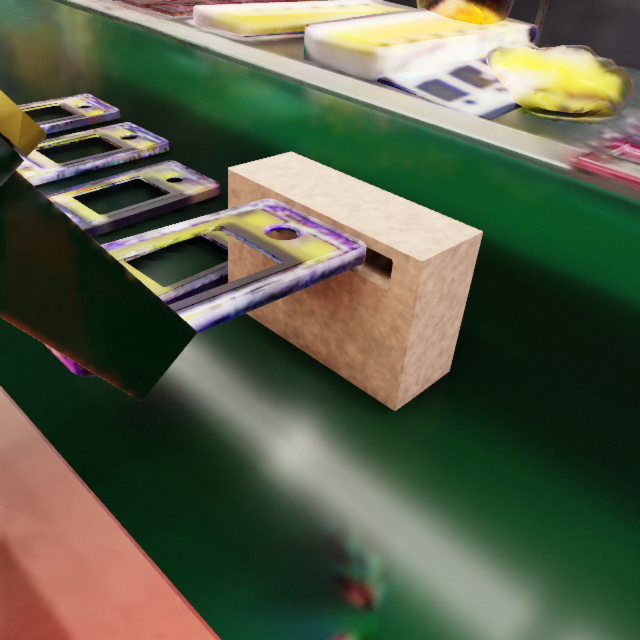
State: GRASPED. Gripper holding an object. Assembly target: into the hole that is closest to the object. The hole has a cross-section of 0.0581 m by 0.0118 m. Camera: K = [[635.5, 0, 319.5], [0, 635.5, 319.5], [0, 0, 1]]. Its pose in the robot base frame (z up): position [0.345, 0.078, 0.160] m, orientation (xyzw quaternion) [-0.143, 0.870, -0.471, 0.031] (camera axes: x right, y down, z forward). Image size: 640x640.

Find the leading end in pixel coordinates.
[317, 227]
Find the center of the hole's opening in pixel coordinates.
[329, 244]
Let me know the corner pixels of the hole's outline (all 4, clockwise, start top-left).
[276, 202], [393, 260], [388, 290], [275, 230]
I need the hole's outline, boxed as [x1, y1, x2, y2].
[275, 202, 393, 290]
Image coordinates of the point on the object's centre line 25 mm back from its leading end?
[264, 245]
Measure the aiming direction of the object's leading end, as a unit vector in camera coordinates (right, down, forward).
[0.72, -0.33, 0.61]
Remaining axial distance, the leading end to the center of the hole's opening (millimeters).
1.6 mm
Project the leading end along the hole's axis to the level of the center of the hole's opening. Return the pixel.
[321, 226]
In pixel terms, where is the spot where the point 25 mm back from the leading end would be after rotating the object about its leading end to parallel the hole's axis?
[266, 246]
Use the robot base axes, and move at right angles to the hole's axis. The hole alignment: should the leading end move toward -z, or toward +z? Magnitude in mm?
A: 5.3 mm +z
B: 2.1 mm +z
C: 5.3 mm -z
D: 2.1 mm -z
C
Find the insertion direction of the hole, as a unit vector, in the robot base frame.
[-0.47, -0.88, 0.00]
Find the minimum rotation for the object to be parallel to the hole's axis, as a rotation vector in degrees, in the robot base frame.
[0, 0, 2]
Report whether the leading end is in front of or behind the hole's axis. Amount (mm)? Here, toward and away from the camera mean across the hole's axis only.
0.8 mm behind
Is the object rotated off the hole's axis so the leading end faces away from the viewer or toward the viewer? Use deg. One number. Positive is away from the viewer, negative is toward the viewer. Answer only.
-1
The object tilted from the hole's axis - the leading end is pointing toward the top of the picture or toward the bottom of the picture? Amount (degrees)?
1 degree down
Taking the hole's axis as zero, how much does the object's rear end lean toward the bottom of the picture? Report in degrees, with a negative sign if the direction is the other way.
-1
